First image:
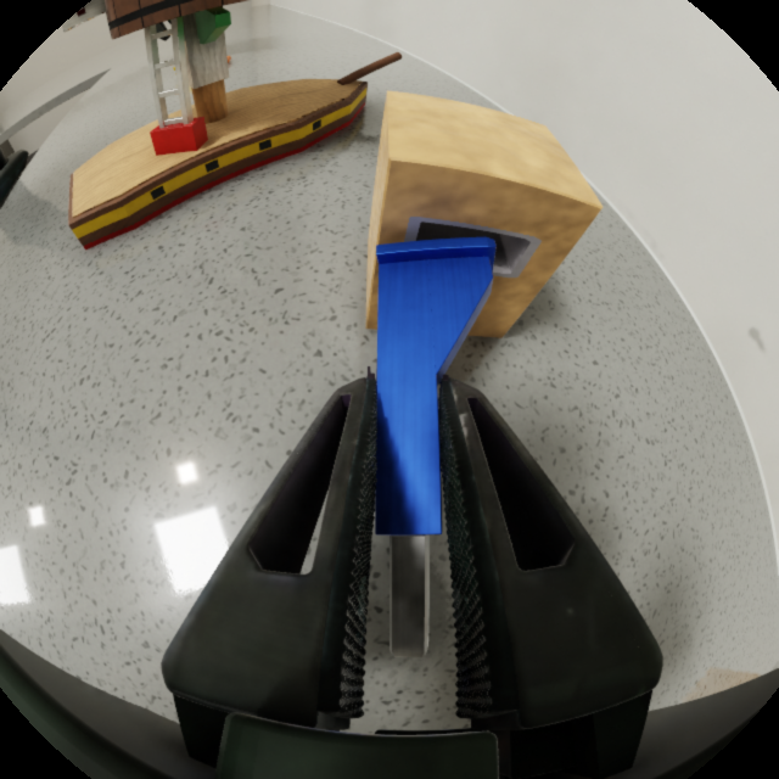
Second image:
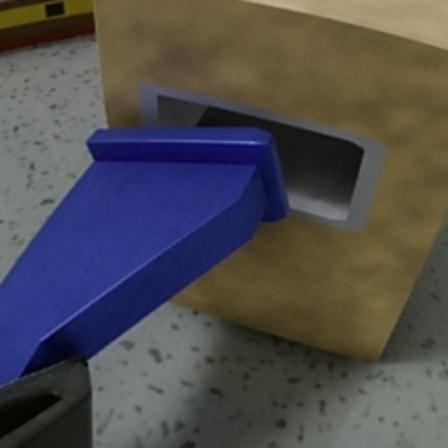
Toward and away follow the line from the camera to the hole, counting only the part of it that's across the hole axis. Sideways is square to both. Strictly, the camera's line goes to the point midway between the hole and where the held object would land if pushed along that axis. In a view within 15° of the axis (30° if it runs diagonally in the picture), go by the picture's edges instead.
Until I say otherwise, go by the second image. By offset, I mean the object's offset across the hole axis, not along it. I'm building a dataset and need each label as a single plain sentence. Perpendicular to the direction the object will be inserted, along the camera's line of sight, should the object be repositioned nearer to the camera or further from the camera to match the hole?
It should be repositioned nearer to the camera.
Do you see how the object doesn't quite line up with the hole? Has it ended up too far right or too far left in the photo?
It's ended up too far left.
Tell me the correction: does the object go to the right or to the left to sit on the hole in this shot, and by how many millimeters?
To the right, 8 millimeters
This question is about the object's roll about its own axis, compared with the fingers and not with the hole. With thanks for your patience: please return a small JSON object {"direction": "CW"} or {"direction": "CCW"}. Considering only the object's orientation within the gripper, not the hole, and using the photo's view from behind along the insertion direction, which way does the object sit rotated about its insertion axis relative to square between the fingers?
{"direction": "CCW"}
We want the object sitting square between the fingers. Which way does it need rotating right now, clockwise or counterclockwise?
It needs rotating clockwise, by 7°.
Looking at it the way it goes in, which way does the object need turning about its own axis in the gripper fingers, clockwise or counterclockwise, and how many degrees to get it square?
7° clockwise
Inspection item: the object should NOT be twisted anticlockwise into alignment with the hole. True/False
True
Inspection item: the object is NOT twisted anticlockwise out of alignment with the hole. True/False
False
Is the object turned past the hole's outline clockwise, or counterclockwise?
counterclockwise
